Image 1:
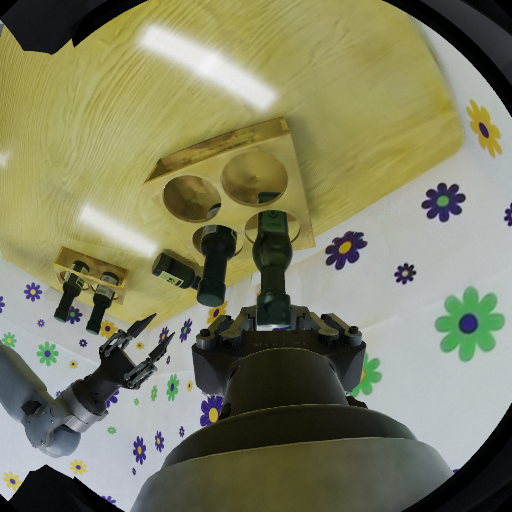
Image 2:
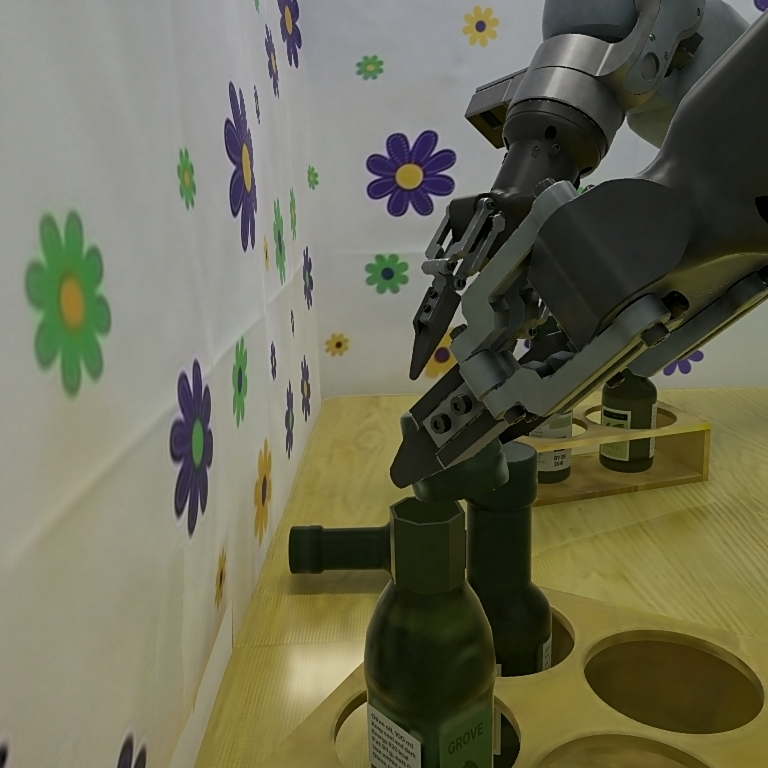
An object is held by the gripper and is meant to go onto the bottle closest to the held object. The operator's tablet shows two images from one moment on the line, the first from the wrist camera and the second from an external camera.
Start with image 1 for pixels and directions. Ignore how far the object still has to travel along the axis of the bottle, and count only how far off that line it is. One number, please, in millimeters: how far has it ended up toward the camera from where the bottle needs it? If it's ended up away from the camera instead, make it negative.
+15.4 mm
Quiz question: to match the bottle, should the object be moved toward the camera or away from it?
Away from it
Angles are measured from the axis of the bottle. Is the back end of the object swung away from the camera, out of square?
Yes
